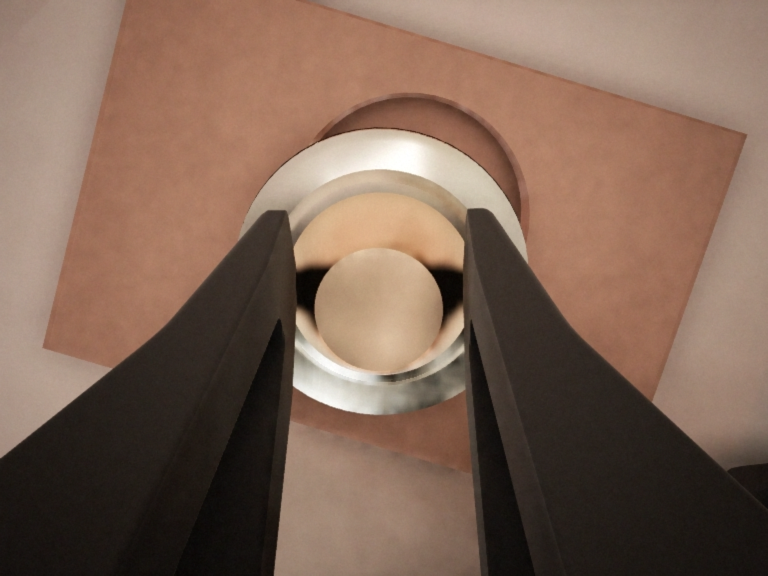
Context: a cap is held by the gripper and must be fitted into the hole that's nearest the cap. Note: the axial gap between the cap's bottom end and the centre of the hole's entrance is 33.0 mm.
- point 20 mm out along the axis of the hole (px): (408, 224)
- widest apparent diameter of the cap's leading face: 291 px
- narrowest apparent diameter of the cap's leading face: 281 px

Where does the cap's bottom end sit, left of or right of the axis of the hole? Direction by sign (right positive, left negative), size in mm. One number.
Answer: -4
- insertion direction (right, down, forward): [0.02, -0.15, 0.99]
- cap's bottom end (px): (381, 274)
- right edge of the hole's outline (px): (529, 216)
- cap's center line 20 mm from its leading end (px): (378, 310)
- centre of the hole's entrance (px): (408, 216)
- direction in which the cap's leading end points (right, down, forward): [0.02, -0.26, 0.97]

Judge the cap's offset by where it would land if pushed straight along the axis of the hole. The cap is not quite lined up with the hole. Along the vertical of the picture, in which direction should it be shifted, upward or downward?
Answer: Upward

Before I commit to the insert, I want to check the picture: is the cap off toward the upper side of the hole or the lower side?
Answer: It's off toward the lower side in the picture.
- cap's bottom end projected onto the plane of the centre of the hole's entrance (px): (385, 252)

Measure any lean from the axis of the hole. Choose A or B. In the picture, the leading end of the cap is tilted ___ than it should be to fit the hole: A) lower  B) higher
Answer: B
